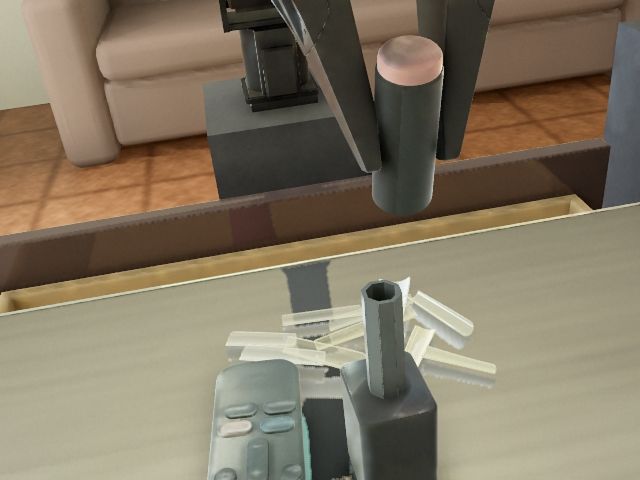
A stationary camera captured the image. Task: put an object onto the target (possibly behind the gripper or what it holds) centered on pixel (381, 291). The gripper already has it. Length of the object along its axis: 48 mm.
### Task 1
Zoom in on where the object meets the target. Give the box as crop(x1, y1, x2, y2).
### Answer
crop(230, 40, 560, 370)
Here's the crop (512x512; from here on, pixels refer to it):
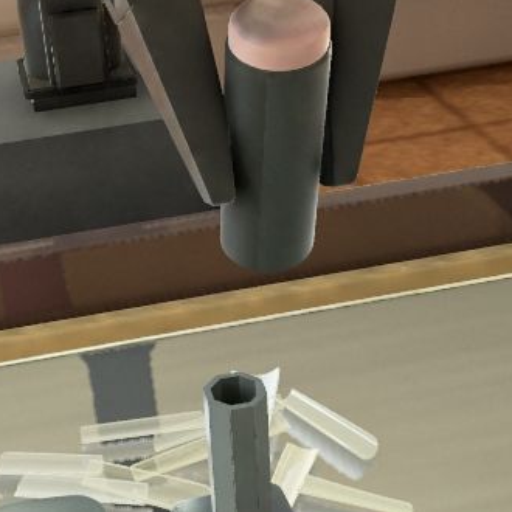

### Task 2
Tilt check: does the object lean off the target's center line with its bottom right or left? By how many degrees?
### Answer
left, 3°

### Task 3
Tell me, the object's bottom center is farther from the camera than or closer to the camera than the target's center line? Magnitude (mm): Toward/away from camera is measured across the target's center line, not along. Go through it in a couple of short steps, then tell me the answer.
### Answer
Bottom at (266,238), target at (235,390)
Gap along the axis ≈ 33.2 mm
Pushed straight on, it lands at (271,384)
Its miss has a component of 4.4 px farther from the camera
Scale that way ≈ 2.95 px/mm
Offset = 4.4 / 2.95 = 1.5 mm
Answer: farther, 1.5 mm

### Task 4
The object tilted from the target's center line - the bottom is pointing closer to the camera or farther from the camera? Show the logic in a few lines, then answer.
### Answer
If it were straight, the object would be seen about 62° from end-on
It's seen about 44° from end-on
Its upper end leans 62 - 44 = 18° closer to the camera, so its bottom points farther from the camera
Answer: farther

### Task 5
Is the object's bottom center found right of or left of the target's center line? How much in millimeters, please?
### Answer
right, 7.3 mm

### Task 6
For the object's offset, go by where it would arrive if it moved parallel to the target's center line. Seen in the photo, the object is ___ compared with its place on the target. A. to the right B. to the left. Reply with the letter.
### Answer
A
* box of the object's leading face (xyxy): [220, 205, 313, 272]
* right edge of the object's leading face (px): (313,237)
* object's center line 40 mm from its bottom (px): (277,57)
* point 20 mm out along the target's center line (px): (230,305)
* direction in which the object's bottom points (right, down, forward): [0.05, 0.65, 0.76]
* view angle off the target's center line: 54°
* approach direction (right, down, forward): [0.09, 0.85, 0.52]
